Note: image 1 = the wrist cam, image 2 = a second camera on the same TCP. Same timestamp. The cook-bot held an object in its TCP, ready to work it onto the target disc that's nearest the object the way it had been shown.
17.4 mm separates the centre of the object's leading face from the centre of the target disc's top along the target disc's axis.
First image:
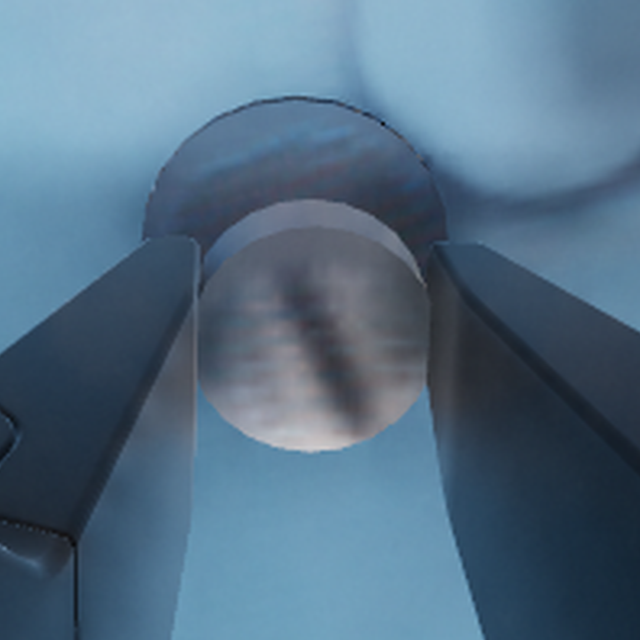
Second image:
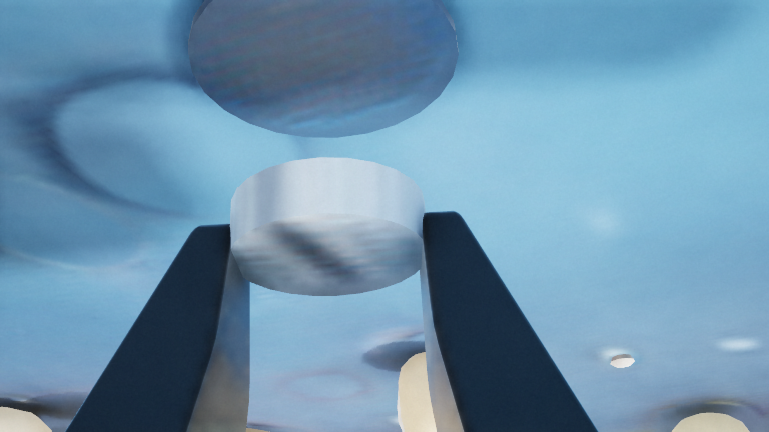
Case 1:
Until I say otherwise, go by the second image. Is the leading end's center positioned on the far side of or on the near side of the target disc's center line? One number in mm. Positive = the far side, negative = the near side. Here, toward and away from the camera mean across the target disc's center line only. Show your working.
The second image: leading end at [328, 207], target disc at [324, 63]
The first image: leading end at [307, 309], target disc at [294, 245]
Let g be the gap along the axis, d the offset away from the second image's camera, and s the offset to the right in the second image
s ≈ 0.1 mm
In the second image it looks 14.7 mm out along the axis: 0.78 g + 0.63 d = 14.7
In the first image it looks 5.5 mm out along the axis: 0.41 g - 0.89 d - 0.21 s = 5.5
Solving: g = 17.4 mm, d = 1.8 mm
=> 1.8
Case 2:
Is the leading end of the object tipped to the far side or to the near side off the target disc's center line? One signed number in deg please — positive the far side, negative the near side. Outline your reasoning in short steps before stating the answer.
If it were straight, the object would be seen about 61° from end-on
It's seen about 62° from end-on
Its back end leans 62 - 61 = 1° to the far side, so its leading end points to the near side
=> -1
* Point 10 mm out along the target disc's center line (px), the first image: [301, 290]
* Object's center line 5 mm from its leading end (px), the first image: [312, 336]
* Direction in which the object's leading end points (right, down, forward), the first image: [0.01, -0.26, 0.97]
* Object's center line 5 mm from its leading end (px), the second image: [329, 251]
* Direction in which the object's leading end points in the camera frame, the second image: [-0.05, -0.89, 0.46]
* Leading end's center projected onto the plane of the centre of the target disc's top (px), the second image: [325, 74]
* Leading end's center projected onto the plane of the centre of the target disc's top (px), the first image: [295, 228]
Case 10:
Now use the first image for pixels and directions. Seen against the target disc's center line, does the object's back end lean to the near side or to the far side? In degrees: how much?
Near side, 1°
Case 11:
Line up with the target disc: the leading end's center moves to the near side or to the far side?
Far side
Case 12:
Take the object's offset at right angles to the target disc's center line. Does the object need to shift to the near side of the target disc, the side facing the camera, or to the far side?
far
